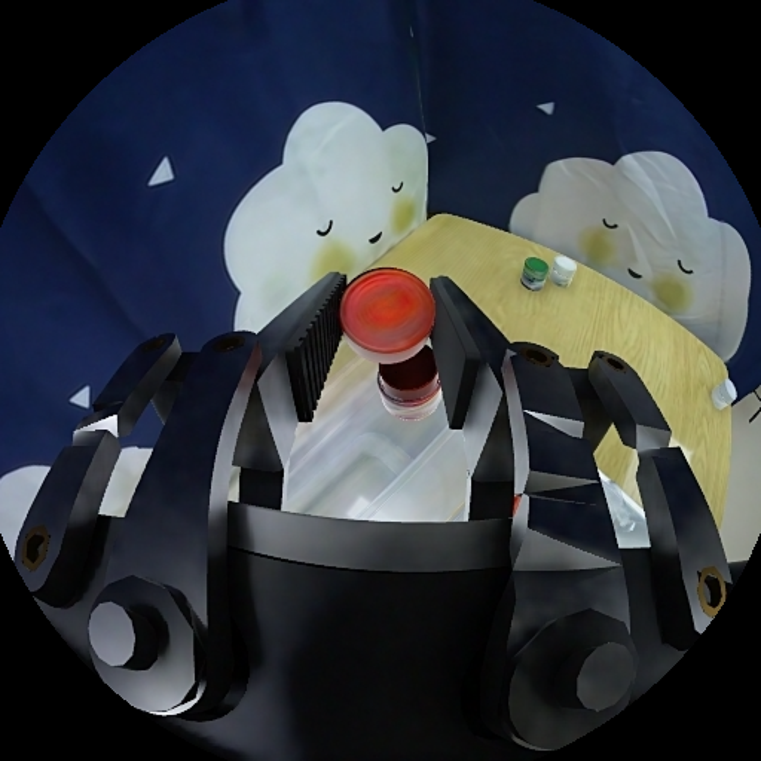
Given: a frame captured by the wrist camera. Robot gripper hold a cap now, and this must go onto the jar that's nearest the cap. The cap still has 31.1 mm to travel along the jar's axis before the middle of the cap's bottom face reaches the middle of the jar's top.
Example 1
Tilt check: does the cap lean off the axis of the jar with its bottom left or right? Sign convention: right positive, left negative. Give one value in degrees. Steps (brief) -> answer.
Bottom at [386, 320]
10 mm back along its center line: [386, 308]
If it were straight, that would be at [383, 301]
The difference has a component of 2.7 px right
At about 2.92 px/mm, that's 2.7 / 2.92 = 0.9 mm
Its tail end leans asin(0.9 / 10) = 5° that way, so its bottom points left
Final answer: -5
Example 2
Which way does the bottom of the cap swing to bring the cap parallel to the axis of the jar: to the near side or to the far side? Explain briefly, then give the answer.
If it were straight, the cap would be seen about 43° from end-on
It's seen about 25° from end-on
Its tail end leans 43 - 25 = 18° to the near side, so its bottom points to the far side
Final answer: Near side
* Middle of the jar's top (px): [408, 364]
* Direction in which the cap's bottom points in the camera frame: [0.02, 0.22, 0.97]
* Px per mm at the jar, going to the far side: 1.8
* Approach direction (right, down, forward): [0.14, 0.50, 0.86]
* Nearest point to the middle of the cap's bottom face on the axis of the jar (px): [403, 318]
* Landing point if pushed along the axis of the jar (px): [394, 365]
